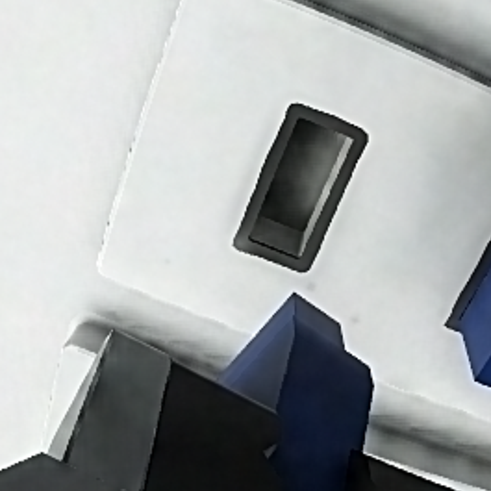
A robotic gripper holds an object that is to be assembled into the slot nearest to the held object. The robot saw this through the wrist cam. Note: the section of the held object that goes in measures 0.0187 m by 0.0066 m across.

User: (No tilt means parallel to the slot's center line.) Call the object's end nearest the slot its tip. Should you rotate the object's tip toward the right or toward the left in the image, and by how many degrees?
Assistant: Toward the right, 6°
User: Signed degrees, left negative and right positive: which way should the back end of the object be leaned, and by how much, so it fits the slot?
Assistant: -6°
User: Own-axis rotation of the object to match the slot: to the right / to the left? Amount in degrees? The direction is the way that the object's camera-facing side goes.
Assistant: 17 degrees left
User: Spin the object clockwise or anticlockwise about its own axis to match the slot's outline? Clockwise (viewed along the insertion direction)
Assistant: anticlockwise
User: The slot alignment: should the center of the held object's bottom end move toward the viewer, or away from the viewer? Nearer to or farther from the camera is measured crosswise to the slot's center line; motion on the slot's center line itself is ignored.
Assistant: toward
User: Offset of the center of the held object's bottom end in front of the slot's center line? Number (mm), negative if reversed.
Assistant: -11
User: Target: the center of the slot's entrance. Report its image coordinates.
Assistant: [299, 190]
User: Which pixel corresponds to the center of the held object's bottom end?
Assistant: [265, 365]
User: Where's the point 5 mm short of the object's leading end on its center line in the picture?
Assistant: [265, 391]
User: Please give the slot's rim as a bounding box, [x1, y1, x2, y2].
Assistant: [247, 115, 354, 260]
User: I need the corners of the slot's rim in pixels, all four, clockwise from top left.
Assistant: [298, 115], [354, 139], [300, 260], [247, 239]
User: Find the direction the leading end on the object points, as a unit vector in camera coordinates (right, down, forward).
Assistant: [-0.06, -0.41, 0.91]
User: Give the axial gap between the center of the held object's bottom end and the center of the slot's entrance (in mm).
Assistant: 29
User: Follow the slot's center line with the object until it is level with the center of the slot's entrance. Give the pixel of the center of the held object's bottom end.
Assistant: [286, 258]
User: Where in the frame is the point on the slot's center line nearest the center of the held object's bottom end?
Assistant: [281, 281]
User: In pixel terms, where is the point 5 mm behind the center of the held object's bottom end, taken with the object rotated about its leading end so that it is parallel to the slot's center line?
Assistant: [260, 391]
